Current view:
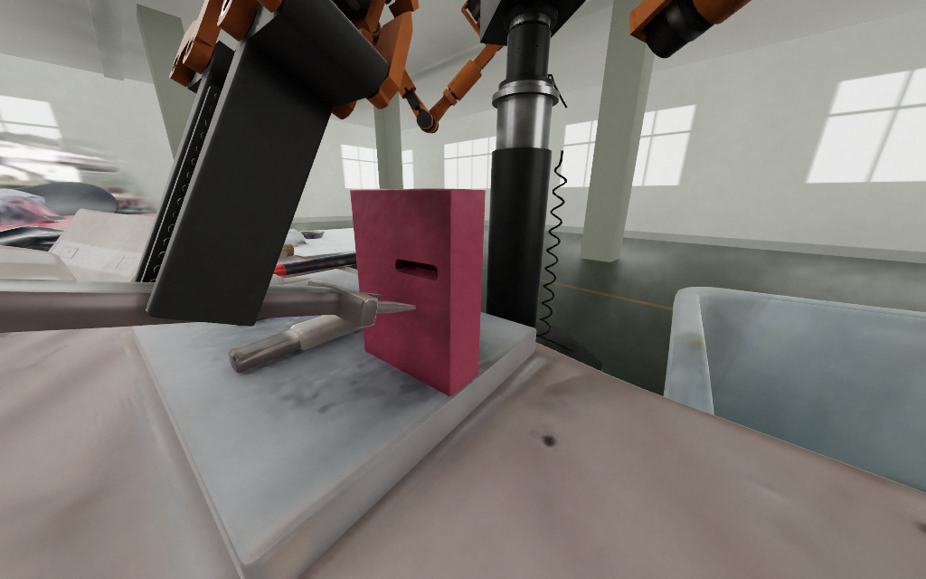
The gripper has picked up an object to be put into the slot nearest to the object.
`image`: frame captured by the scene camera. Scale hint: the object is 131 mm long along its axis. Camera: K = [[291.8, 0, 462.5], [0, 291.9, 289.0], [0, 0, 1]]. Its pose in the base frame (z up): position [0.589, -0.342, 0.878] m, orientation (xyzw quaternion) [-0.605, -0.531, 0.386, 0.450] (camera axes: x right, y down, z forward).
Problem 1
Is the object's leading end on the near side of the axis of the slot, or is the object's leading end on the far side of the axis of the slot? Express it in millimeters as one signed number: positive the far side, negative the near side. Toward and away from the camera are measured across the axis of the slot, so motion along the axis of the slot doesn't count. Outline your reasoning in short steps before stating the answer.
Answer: Leading end at (397, 301), slot at (415, 268)
Gap along the axis ≈ 9.6 mm
Pushed straight in, it lands at (412, 296)
Its miss has a component of 11.0 px to the far side
Scale that way ≈ 1.29 px/mm
Offset = 11.0 / 1.29 = 8.5 mm
Answer: 8.5

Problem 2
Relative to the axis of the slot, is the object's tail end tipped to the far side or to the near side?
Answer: near side

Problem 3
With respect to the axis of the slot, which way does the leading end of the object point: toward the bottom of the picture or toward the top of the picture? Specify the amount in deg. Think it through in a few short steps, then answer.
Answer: Leading end at (397, 301)
50 mm back along its center line: (289, 302)
If it were straight, that would be at (290, 337)
The difference has a component of 33.1 px toward the top of the picture
At about 2.79 px/mm, that's 33.1 / 2.79 = 11.9 mm
Its tail end leans asin(11.9 / 50) = 14° that way, so its leading end points toward the bottom of the picture
Answer: down, 14°

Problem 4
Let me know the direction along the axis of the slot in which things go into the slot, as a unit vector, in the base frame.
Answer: [-0.70, 0.72, 0.00]

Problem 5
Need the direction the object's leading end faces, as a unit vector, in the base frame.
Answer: [-0.68, 0.69, -0.26]

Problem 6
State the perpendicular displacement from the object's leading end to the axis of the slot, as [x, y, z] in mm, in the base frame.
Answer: [2.3, 2.3, 15.4]

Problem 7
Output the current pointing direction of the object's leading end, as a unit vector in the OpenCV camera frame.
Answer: [0.58, 0.02, 0.81]

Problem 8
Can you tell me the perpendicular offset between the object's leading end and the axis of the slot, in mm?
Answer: 15.7 mm
